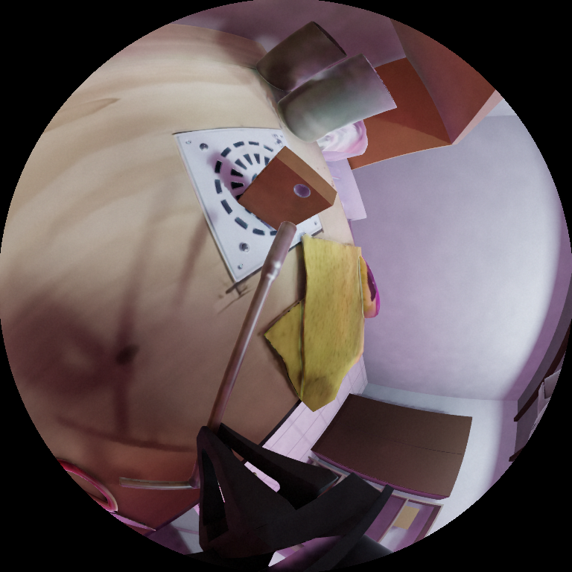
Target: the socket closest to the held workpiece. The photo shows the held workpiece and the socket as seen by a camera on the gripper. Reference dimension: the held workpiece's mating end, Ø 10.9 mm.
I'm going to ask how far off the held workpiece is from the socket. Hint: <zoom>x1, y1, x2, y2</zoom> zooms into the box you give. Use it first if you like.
<zoom>250, 170, 360, 280</zoom>
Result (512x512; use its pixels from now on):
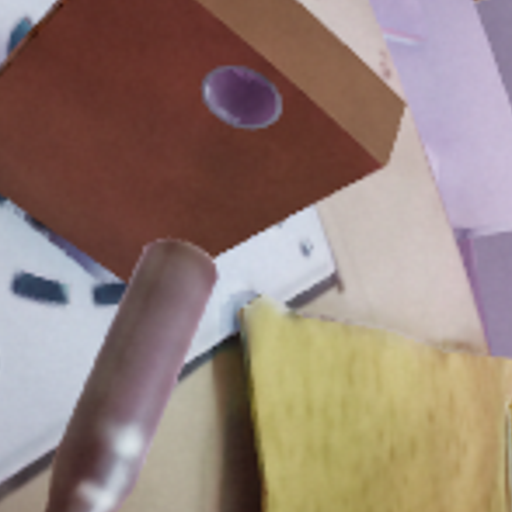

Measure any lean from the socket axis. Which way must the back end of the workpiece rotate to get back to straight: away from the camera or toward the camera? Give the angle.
Toward the camera, 9°

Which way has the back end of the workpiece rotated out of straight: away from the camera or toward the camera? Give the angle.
Away from the camera, 9°

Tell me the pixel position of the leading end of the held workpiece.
x=183, y=258

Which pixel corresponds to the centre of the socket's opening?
x=241, y=98

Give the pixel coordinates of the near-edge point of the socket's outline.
x=252, y=73

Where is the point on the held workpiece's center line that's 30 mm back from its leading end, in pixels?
x=102, y=449

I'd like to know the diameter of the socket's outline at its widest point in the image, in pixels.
73 px

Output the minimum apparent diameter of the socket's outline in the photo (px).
51 px

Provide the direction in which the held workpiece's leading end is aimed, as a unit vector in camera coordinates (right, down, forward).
[0.35, -0.92, 0.19]

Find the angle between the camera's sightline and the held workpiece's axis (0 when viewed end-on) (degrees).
62 degrees

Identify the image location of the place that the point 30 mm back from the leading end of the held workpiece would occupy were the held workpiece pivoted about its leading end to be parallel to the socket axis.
x=103, y=436

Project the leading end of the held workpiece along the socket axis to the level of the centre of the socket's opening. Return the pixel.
x=254, y=105

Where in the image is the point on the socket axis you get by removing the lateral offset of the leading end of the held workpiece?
x=168, y=250

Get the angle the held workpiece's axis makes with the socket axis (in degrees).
9 degrees
